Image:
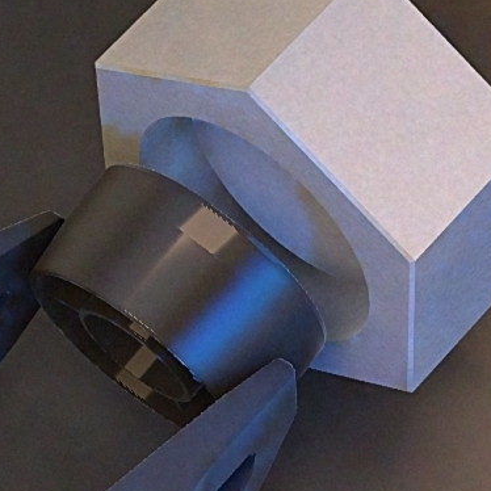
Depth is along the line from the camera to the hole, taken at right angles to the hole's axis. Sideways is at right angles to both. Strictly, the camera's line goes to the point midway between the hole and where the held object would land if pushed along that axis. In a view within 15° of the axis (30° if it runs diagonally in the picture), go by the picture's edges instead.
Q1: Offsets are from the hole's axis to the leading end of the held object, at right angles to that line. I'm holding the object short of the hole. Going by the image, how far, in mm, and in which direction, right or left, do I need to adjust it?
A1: 1.4 mm, right
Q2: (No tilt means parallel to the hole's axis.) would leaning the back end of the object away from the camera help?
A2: no
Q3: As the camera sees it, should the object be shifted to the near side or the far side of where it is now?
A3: the near side
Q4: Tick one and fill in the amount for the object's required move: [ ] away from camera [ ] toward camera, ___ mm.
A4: Toward camera, 5.4 mm
